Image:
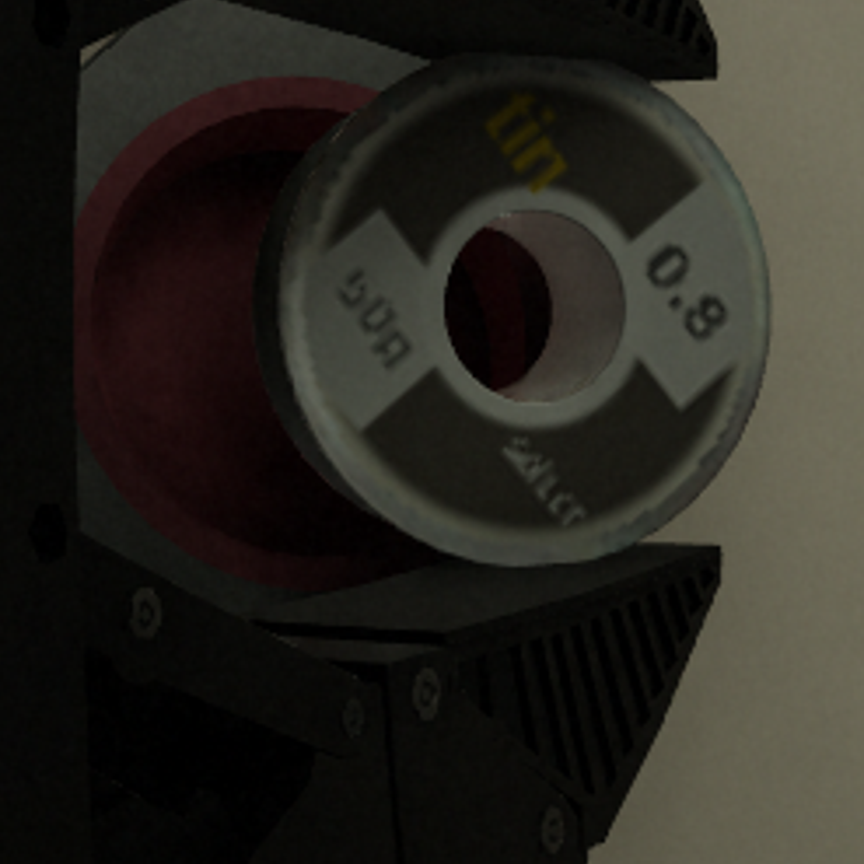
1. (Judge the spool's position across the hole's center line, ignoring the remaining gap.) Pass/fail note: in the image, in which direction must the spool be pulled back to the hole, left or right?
Left
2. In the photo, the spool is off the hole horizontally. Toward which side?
The right side
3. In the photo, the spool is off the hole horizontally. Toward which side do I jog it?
The left side
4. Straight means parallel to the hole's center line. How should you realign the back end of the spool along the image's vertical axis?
Tilt it up
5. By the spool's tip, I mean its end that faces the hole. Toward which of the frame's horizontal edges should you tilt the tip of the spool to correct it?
Toward the bottom edge
